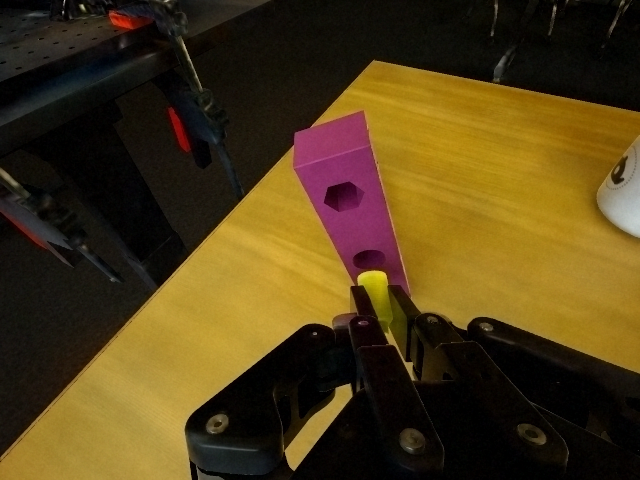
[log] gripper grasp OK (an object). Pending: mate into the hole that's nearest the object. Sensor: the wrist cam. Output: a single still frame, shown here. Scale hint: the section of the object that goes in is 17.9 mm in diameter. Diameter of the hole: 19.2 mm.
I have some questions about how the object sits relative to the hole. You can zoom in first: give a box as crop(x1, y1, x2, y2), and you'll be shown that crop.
crop(310, 210, 430, 330)
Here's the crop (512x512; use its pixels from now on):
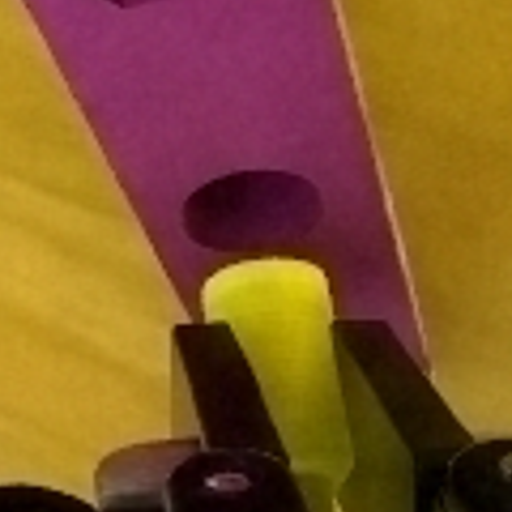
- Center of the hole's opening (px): (251, 213)
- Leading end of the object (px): (263, 285)
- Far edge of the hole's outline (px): (257, 252)
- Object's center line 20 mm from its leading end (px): (283, 434)
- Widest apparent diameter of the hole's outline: 145 px
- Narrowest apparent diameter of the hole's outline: 81 px
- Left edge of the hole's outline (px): (180, 222)
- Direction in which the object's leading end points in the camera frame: [-0.03, -0.84, 0.54]
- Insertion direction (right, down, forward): [-0.02, -0.78, 0.63]
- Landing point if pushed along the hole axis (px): (254, 219)
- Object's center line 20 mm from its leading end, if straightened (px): (284, 427)

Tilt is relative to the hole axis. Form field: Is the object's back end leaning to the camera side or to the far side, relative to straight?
The back end leans 6° to the far side.

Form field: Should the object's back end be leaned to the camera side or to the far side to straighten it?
The back end should be leaned 6° to the camera side.

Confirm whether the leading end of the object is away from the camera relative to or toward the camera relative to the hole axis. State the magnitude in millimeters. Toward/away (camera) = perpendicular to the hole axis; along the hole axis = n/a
Away, 1.6 mm
